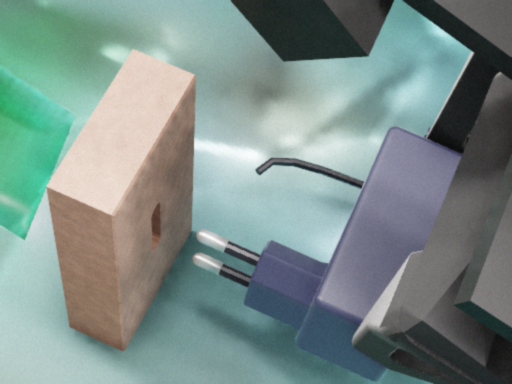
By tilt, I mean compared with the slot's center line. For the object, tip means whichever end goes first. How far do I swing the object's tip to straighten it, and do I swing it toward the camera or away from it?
5°, away from the camera

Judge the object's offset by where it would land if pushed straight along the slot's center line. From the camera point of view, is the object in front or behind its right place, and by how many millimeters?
Behind, 5 mm
